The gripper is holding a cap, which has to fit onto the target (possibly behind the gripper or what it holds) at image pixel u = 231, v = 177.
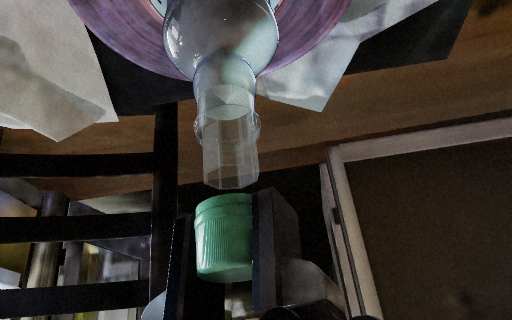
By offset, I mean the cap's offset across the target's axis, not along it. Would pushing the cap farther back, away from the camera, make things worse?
Yes
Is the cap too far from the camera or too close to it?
Too far from the camera, by 4.8 mm.
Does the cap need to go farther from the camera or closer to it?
Closer to the camera, by 4.8 mm.
